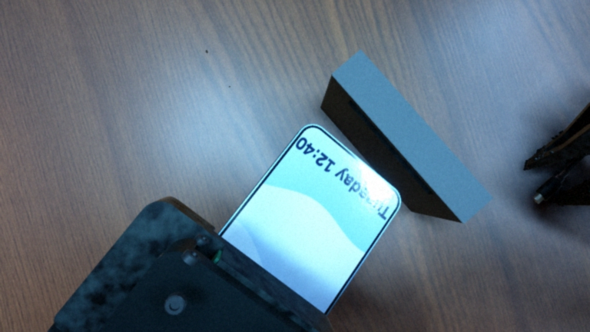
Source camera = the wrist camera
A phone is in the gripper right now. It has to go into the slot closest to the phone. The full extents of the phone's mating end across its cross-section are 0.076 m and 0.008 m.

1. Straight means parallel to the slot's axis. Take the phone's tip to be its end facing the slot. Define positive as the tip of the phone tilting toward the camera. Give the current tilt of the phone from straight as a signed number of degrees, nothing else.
-7
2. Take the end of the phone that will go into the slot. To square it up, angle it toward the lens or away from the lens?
Toward the lens
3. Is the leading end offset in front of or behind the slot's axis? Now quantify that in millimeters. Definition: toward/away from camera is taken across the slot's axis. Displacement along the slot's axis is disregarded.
In front, 9 mm
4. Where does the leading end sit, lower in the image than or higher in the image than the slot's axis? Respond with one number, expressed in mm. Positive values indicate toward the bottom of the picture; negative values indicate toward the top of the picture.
-8
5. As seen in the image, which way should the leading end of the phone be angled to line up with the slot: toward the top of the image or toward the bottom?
bottom
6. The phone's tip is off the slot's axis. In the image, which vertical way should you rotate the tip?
Down
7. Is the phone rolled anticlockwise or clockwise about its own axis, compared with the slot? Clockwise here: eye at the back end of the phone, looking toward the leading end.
Clockwise
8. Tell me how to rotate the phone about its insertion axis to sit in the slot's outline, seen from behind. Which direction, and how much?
Counterclockwise, 8 degrees
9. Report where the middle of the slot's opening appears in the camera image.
x=389, y=147
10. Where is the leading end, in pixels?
x=357, y=159
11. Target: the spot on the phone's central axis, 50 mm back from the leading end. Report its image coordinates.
x=307, y=226
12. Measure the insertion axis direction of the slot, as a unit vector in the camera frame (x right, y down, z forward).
[0.76, -0.65, 0.04]
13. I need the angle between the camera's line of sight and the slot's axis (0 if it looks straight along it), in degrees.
73 deg
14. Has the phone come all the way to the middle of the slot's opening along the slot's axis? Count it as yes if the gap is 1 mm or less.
No
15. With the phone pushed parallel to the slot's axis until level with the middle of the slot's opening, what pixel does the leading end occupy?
x=384, y=135
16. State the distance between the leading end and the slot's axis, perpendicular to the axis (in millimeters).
12 mm
